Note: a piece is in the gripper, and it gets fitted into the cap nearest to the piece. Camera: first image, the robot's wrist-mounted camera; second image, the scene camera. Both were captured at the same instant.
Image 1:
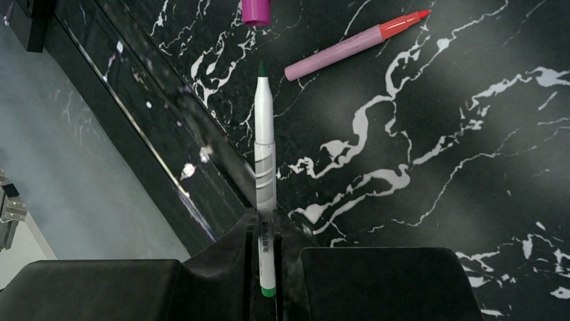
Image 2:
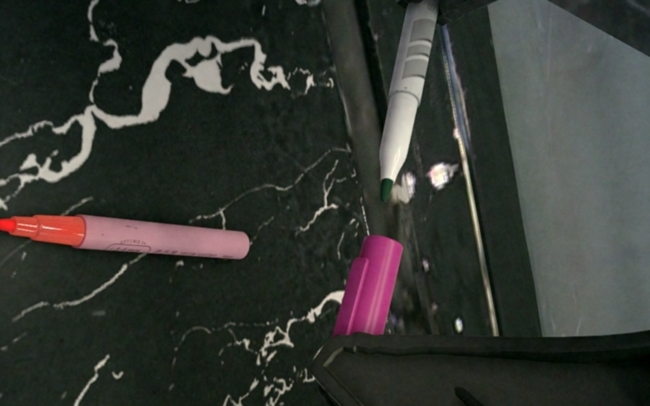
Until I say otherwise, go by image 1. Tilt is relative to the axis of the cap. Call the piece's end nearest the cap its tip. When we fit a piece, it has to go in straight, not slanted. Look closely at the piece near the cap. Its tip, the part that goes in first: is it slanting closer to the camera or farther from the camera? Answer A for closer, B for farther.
A
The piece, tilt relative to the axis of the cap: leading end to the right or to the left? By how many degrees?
0°
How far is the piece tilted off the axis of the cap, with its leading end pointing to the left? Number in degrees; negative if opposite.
0
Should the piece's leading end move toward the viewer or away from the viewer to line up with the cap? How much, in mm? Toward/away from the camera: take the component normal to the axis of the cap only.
toward, 4.0 mm
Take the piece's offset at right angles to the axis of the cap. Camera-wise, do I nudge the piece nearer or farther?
nearer
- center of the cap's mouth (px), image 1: (256, 23)
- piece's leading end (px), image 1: (262, 59)
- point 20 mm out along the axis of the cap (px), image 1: (258, 77)
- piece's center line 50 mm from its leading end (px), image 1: (265, 167)
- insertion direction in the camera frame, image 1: [-0.01, -0.96, -0.27]
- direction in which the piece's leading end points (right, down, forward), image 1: [0.00, -0.91, -0.42]
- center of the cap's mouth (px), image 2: (383, 243)
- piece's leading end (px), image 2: (383, 201)
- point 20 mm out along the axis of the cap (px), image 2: (400, 177)
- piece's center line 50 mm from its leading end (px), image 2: (410, 66)
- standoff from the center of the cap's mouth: 12.9 mm
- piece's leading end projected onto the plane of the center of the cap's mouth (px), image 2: (372, 244)
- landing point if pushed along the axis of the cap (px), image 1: (261, 25)
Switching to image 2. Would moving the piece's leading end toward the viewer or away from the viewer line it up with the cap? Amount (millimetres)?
toward, 3.3 mm
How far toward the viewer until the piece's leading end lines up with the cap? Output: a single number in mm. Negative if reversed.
3.3
